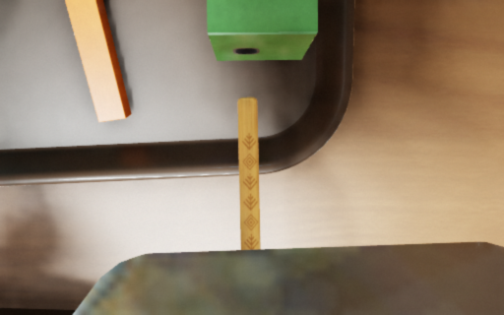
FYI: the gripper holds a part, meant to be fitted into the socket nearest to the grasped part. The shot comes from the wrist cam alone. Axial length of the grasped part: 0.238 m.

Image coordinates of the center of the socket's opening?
(246, 51)
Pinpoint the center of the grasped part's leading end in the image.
(247, 98)
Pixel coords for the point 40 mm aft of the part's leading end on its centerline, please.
(249, 211)
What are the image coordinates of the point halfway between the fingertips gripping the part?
(251, 279)
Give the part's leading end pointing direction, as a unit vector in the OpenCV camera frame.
[-0.02, -1.00, 0.00]
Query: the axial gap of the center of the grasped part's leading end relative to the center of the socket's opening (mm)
17 mm
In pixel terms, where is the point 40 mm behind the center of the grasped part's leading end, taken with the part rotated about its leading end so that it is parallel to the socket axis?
(248, 211)
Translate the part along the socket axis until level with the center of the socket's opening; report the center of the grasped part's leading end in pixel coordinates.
(246, 48)
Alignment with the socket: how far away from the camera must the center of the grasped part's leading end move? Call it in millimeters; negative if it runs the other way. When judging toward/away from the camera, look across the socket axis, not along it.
3
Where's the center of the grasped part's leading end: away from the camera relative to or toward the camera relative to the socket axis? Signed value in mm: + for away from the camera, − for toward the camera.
-3
